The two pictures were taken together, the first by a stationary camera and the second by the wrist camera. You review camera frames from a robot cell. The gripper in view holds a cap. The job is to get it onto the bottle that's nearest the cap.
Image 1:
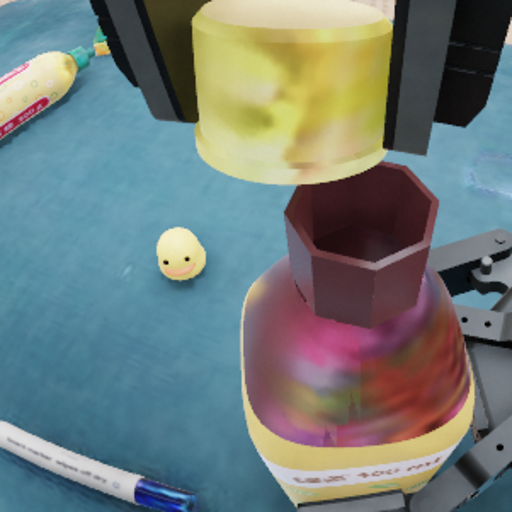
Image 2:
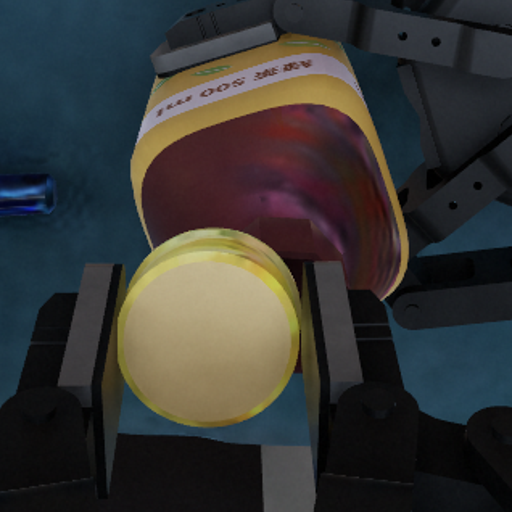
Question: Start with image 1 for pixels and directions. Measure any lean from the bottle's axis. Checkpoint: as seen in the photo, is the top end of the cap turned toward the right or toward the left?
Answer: right
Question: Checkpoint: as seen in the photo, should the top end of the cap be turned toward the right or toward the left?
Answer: left
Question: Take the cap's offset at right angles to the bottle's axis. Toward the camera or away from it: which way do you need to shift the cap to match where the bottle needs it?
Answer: Toward
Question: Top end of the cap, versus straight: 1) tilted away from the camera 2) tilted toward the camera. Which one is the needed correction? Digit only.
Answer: 2
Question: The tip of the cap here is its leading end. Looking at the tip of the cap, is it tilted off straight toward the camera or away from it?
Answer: Toward
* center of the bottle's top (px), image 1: (363, 206)
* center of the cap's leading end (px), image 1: (292, 138)
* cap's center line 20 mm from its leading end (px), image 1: (294, 24)
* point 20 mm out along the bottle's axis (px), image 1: (369, 111)
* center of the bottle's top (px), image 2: (283, 313)
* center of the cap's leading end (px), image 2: (212, 313)
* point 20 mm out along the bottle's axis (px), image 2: (288, 359)
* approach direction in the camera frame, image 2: [-0.05, -0.23, 0.97]
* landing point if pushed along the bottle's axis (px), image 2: (213, 293)
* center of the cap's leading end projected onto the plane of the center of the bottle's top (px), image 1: (294, 178)
